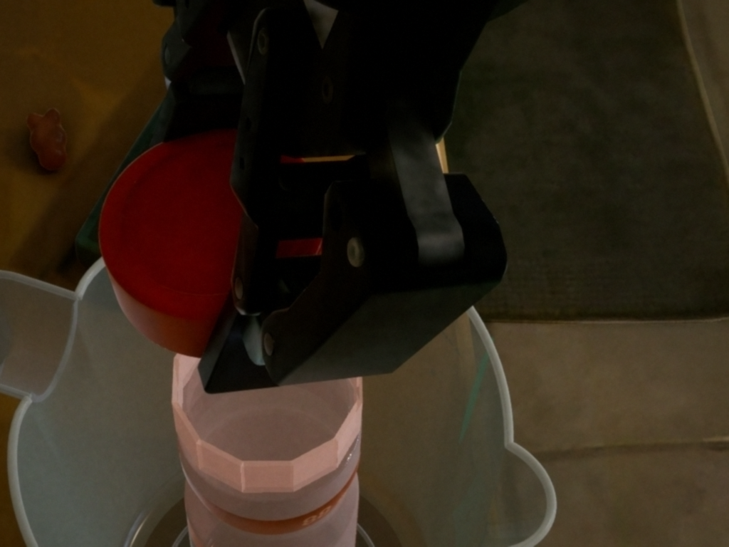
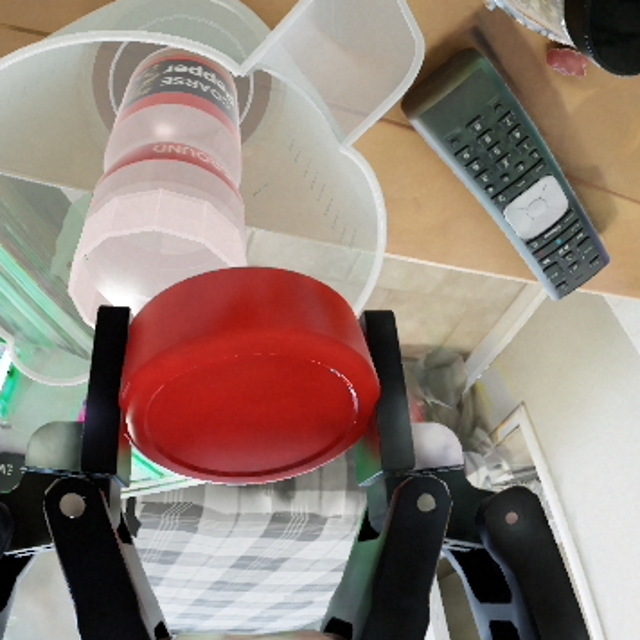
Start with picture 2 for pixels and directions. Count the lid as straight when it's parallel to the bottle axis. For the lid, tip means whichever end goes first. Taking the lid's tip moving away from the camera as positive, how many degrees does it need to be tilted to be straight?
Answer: -5°
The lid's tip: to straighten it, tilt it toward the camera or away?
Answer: Toward, by 5°.
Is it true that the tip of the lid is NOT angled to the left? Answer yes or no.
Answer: no
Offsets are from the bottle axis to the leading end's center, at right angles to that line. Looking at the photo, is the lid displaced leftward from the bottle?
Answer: No
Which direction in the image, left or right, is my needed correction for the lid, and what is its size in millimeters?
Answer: Left, 21.7 mm
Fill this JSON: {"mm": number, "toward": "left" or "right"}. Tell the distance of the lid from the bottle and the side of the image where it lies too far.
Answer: {"mm": 21.7, "toward": "right"}
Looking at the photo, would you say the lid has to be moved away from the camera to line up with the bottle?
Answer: Yes
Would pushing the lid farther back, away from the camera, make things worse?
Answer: No
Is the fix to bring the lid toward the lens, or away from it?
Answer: Away from the lens, 5.0 mm.
